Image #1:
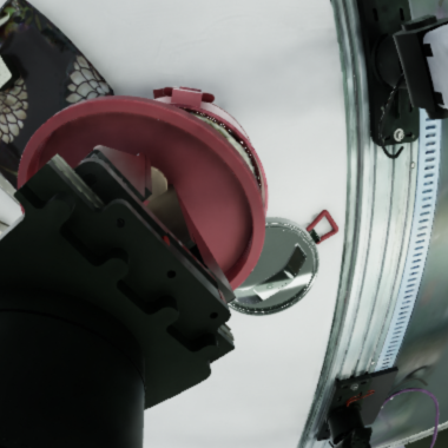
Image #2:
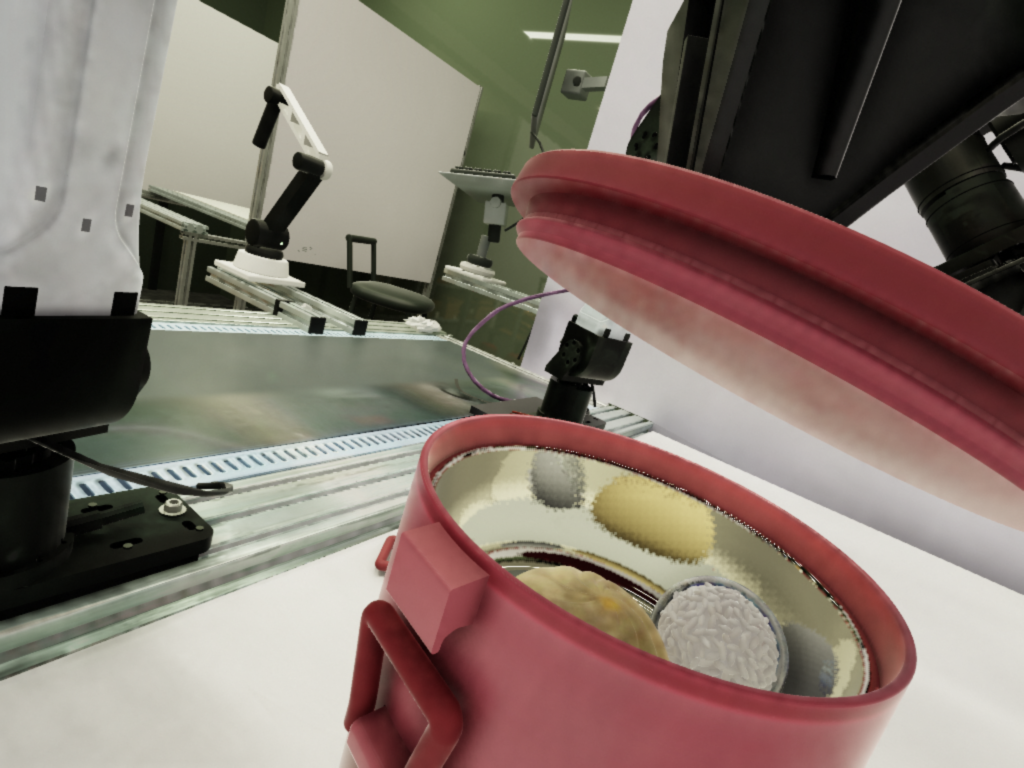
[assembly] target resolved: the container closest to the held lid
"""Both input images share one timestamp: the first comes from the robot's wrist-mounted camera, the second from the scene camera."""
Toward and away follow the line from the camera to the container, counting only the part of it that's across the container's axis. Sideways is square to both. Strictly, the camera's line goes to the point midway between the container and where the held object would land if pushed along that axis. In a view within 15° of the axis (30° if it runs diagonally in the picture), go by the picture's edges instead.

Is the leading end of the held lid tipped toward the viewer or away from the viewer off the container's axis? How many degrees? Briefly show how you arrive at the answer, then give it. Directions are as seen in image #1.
If it were straight, the held lid would be seen about 25° from end-on
It's seen about 40° from end-on
Its tail end leans 40 - 25 = 15° away from the viewer, so its leading end points toward the viewer
Final answer: 15 degrees toward

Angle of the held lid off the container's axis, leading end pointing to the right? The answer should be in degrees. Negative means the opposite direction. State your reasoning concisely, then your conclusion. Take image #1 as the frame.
Leading end at [137, 211]
10 mm back along its center line: [132, 221]
If it were straight, that would be at [134, 218]
The difference has a component of 0.6 px to the left
At about 1.77 px/mm, that's 0.6 / 1.77 = 0.3 mm
Its tail end leans asin(0.3 / 10) = 2° that way, so its leading end points to the right
Final answer: 2

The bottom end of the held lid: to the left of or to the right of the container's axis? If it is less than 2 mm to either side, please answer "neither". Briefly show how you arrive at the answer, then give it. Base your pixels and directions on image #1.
Leading end at [137, 211], container at [169, 203]
Gap along the axis ≈ 48.9 mm
Pushed straight in, it lands at [150, 186]
Its miss has a component of 23.6 px to the left
Scale that way ≈ 1.38 px/mm
Offset = 23.6 / 1.38 = 17.1 mm
Final answer: left

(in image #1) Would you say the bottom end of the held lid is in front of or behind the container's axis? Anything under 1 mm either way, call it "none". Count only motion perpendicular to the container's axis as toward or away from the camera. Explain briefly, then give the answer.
Image #1: leading end at [137, 211], container at [169, 203]
Image #2: leading end at [738, 375], container at [648, 507]
Let g be the gap along the axis, d the offset away from image #1's camera, and s the offset to the right in image #1
s ≈ -17.1 mm
In image #1 it looks 9.9 mm out along the axis: 0.37 g + 0.92 d + 0.08 s = 9.9
In image #2 it looks 39.9 mm out along the axis: 0.93 g + 0.28 d + 0.22 s = 39.9
Solving: g = 49.2 mm, d = -7.5 mm
Final answer: in front
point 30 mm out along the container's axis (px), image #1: [164, 220]
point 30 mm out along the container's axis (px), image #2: [683, 419]
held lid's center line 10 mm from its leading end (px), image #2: [760, 342]
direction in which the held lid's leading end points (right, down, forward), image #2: [-0.51, 0.85, 0.12]
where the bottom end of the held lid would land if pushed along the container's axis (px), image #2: [670, 540]

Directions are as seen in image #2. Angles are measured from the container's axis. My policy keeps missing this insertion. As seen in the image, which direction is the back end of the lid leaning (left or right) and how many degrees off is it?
Right, 10 degrees
